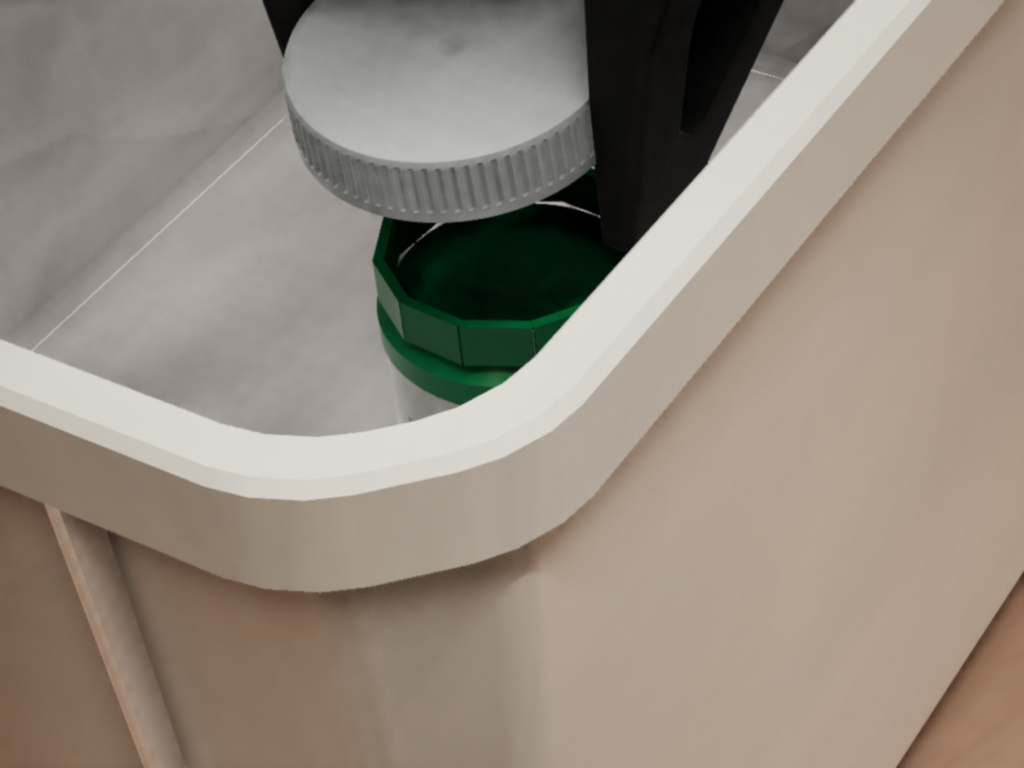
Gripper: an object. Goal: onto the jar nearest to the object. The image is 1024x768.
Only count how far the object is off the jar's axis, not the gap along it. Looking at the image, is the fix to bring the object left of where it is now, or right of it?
The fix is to bring it right.
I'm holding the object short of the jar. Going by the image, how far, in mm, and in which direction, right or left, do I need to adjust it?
4.2 mm, right
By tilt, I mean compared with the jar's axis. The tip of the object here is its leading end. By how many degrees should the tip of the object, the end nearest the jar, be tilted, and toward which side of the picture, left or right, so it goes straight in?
3.2° to the left
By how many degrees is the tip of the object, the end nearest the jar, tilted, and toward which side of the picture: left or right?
3.2° to the right
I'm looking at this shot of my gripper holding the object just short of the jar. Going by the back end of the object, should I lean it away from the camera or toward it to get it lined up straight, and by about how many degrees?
Away from the camera, 6.4°
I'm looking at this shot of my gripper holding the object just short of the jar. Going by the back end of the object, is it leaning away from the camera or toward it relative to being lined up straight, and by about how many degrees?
Toward the camera, 6.4°
